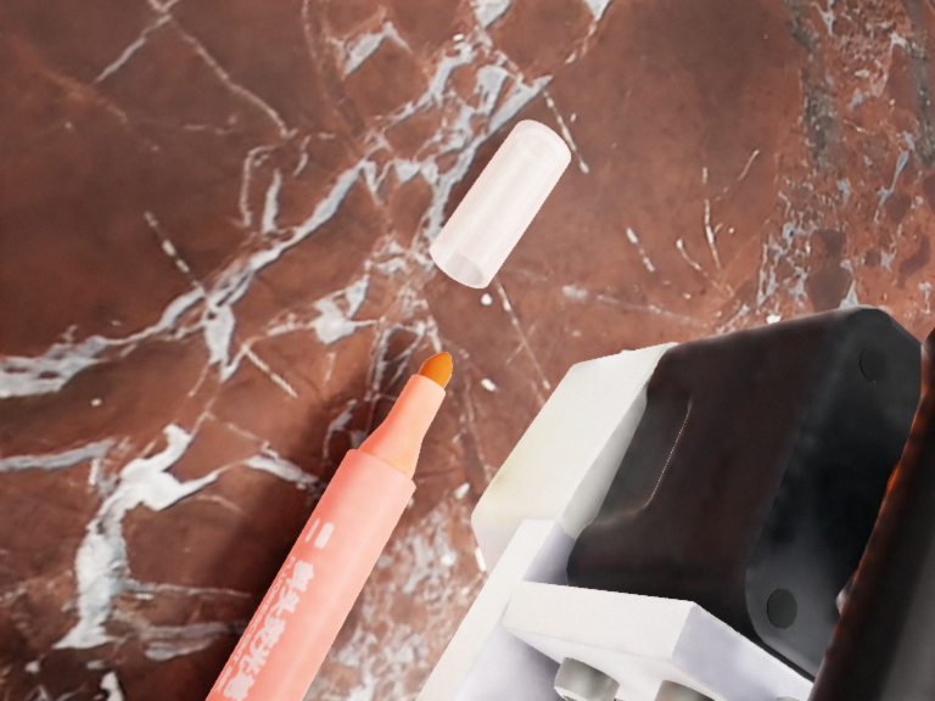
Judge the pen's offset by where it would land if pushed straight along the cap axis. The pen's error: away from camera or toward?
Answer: Toward the camera.
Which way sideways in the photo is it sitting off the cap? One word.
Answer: right
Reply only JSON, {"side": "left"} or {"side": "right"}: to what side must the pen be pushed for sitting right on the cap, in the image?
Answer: {"side": "left"}
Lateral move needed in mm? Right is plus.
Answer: -8 mm
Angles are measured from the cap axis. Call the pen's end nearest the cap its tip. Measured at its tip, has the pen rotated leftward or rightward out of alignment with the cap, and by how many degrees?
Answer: Leftward, 4°
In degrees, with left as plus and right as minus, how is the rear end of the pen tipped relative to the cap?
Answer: -4°
